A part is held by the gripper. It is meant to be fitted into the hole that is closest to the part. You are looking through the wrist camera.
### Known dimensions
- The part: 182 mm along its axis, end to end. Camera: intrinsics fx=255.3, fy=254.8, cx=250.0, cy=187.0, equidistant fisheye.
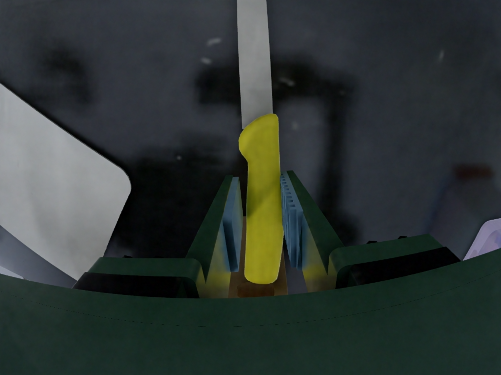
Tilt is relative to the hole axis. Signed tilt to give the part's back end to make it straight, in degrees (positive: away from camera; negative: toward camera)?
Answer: -12°

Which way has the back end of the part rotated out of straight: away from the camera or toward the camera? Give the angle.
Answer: Away from the camera, 12°

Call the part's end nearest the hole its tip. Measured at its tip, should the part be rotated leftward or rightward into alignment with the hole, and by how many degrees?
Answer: Rightward, 2°

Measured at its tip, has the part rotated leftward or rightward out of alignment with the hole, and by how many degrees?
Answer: Leftward, 2°

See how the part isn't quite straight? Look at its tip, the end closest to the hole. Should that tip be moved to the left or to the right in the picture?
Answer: Right

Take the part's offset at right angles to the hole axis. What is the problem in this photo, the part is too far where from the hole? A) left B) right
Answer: B

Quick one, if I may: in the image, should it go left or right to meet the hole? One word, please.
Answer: left

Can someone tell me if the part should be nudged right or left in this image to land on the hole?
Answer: It should be nudged left.
